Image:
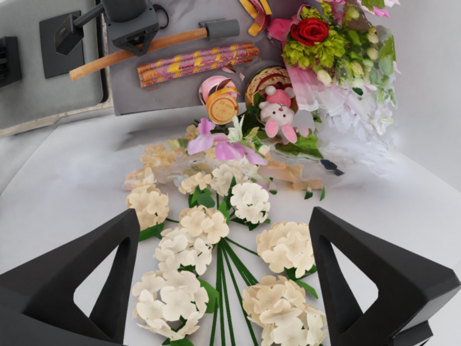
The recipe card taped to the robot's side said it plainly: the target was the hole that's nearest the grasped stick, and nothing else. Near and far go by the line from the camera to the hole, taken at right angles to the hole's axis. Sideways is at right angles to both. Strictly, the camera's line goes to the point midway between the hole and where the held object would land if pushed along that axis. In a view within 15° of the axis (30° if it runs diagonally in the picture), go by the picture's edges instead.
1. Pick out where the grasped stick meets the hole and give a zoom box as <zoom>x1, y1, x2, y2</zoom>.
<zoom>150, 0, 250, 100</zoom>
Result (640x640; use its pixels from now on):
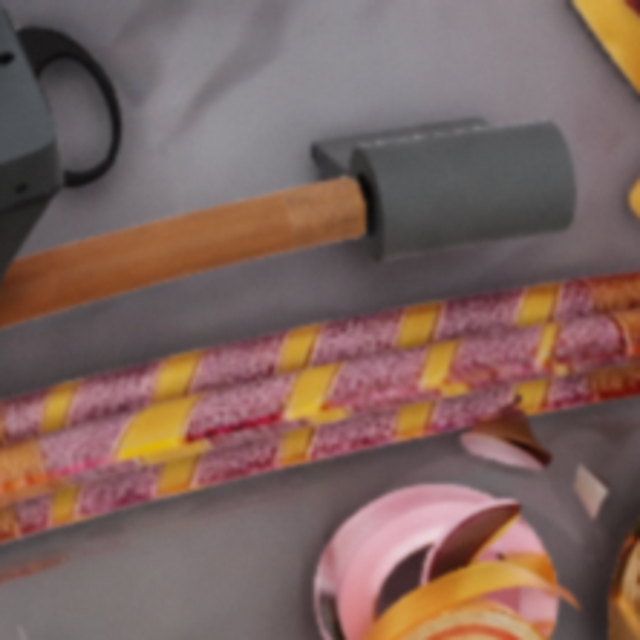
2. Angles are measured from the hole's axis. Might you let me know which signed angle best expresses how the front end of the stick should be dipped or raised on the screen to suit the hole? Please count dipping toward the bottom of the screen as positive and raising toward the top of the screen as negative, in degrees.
+2°
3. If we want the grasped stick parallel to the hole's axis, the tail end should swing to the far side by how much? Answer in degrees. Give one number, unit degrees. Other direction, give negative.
7
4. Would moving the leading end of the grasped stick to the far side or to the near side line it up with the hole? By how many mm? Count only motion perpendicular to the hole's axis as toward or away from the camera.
Hard to tell from this view: somewhere between 0.0 mm and 14.0 mm to the far side. A closer look or another angle would help.
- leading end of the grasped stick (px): (355, 205)
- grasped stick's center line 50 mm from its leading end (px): (185, 244)
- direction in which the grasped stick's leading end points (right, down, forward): [0.88, -0.39, 0.27]
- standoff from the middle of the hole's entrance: 4.2 mm
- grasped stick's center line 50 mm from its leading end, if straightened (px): (180, 241)
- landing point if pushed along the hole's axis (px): (370, 203)
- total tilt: 8°
